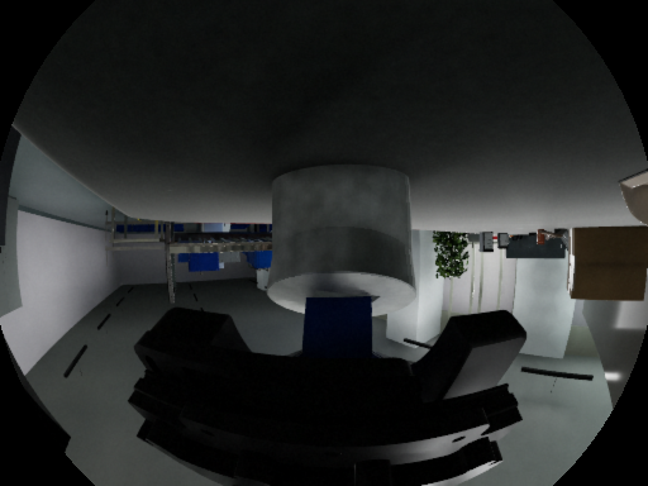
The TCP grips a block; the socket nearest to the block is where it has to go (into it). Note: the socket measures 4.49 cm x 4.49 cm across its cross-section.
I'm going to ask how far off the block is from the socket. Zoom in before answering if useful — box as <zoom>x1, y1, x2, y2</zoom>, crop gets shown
<zoom>260, 220, 410, 370</zoom>
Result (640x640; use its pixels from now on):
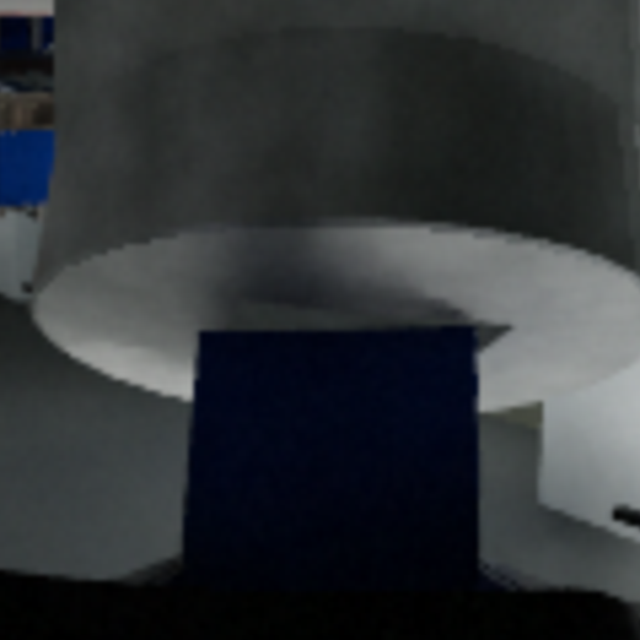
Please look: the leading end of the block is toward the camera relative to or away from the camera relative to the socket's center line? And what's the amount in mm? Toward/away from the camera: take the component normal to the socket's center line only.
Unclear from this view: probably between 3 mm toward and 11 mm away. I'd look again from closer, or from another side.
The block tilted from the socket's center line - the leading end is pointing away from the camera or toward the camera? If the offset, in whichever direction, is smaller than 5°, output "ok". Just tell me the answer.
ok
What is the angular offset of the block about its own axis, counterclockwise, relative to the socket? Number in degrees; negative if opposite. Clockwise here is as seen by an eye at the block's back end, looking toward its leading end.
22.0
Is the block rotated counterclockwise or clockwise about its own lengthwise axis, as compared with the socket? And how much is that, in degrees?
Counterclockwise, 22.0°
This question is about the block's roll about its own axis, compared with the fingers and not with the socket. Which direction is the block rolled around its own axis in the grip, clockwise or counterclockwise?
Counterclockwise
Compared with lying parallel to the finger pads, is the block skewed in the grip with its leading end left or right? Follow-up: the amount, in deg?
Right, 0.7°
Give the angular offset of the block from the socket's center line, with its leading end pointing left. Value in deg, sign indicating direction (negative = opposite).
0.6
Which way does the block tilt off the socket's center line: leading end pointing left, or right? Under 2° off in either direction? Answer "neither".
neither
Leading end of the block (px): (350, 367)
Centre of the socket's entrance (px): (347, 351)
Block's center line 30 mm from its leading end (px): (346, 537)
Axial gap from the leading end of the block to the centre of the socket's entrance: 3 mm
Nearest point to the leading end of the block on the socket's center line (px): (347, 365)
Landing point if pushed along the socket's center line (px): (351, 352)
